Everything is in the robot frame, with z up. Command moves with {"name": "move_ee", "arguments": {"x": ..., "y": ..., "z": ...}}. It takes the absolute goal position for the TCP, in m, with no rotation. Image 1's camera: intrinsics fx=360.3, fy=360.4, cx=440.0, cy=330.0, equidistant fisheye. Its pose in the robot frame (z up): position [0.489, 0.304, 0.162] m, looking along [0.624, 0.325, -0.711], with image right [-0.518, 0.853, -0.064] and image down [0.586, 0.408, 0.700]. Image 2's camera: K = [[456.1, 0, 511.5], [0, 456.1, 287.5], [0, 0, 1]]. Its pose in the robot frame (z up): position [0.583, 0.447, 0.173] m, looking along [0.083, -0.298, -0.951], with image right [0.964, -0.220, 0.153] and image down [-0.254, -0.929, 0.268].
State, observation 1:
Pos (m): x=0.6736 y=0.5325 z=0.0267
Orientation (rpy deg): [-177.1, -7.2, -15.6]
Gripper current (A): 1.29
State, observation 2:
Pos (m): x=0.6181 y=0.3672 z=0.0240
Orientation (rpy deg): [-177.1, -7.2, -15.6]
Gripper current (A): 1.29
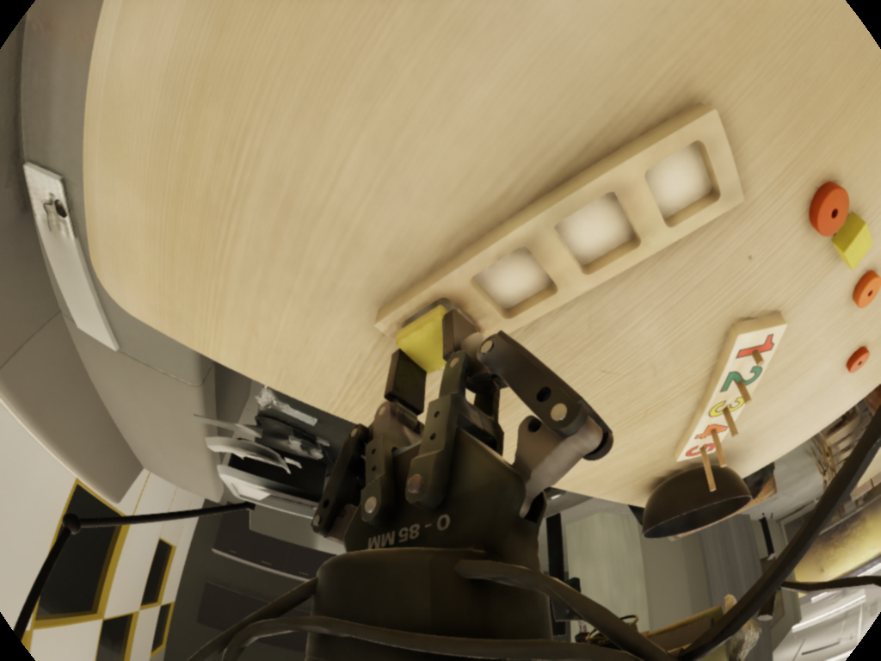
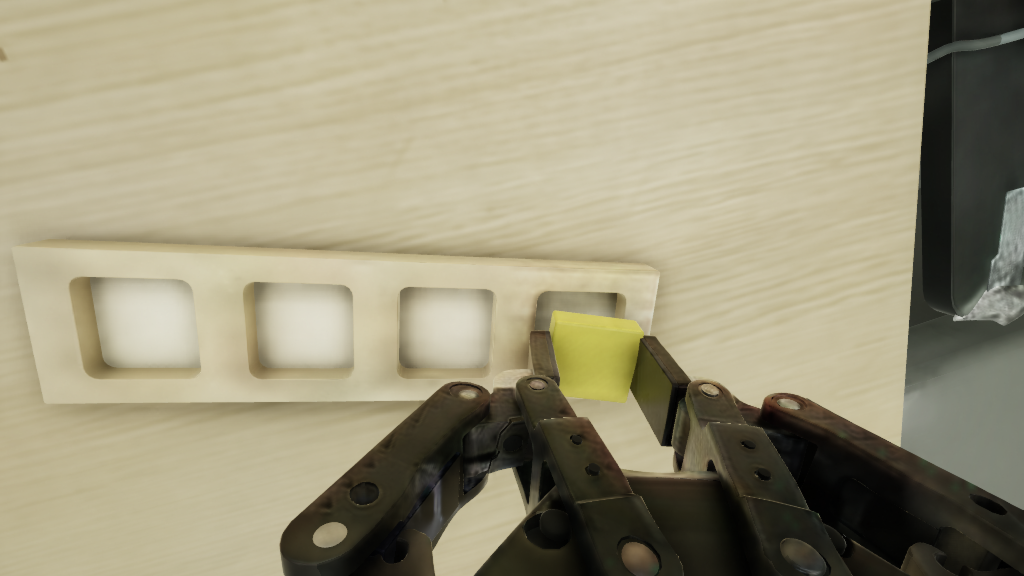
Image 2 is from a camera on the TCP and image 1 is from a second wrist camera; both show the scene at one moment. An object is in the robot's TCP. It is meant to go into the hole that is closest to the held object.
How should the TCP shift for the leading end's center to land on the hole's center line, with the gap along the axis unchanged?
{"name": "move_ee", "arguments": {"x": 0.6172, "y": 0.3709, "z": 0.0240}}
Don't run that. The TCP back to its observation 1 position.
{"name": "move_ee", "arguments": {"x": 0.6736, "y": 0.5325, "z": 0.0267}}
